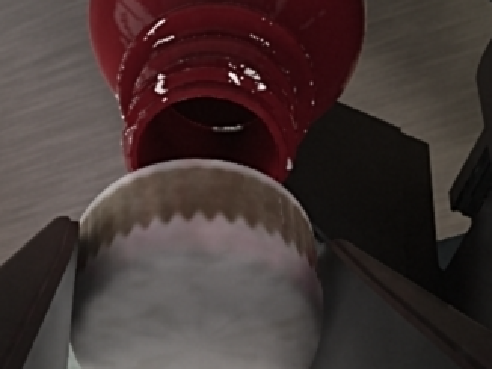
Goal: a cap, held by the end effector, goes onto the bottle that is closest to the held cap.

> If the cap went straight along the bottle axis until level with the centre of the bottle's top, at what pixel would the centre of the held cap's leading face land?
[210, 136]

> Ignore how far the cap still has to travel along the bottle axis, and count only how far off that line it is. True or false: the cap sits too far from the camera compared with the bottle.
False

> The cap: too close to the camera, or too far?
Too close

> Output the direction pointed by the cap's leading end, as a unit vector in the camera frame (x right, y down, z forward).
[-0.03, -0.63, 0.78]

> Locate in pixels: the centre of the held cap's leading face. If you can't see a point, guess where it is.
[193, 254]

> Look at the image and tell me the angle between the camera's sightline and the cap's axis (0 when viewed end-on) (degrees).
42°

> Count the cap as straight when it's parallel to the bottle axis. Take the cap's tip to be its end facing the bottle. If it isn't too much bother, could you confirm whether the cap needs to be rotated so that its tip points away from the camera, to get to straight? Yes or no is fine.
Yes

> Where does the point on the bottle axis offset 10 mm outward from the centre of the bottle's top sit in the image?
[202, 196]

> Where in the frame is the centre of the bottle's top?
[207, 159]

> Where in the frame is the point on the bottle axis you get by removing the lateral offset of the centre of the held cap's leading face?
[191, 279]

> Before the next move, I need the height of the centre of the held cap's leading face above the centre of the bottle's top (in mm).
29.0 mm

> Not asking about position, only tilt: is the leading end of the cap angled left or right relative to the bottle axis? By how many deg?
left, 7°
